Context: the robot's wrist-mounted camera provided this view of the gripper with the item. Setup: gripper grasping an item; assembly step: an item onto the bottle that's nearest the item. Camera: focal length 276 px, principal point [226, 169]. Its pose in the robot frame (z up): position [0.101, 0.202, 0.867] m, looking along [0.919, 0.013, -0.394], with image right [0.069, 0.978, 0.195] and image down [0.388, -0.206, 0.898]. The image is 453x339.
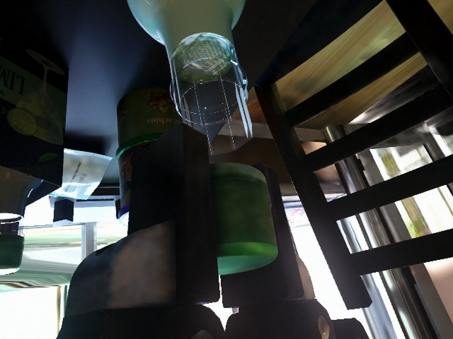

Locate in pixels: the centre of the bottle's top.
[220, 139]
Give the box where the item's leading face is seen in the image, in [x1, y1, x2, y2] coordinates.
[169, 161, 265, 205]
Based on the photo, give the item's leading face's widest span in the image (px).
96 px
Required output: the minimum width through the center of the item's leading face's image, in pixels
43 px
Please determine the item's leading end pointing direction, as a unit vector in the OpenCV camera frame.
[-0.11, -0.86, 0.49]
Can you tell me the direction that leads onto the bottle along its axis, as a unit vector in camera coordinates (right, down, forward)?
[-0.19, -0.90, 0.39]
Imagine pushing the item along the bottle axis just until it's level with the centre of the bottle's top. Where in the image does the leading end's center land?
[208, 137]
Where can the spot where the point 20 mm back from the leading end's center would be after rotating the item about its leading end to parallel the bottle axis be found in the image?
[233, 263]
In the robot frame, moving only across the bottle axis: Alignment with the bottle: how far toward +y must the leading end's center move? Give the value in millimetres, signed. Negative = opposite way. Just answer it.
3.4
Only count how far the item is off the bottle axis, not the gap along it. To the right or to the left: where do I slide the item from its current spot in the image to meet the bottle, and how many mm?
To the right, 3.4 mm
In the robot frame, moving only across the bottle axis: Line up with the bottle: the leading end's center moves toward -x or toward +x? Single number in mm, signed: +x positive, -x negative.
2.3
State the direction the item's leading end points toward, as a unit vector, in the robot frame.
[0.11, 0.07, -0.99]
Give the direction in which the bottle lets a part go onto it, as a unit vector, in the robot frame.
[0.00, 0.00, -1.00]
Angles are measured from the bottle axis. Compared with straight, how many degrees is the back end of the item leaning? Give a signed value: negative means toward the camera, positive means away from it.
-6°
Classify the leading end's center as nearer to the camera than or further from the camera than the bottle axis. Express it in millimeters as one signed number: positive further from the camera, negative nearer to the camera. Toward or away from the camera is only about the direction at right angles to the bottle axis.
-2.3
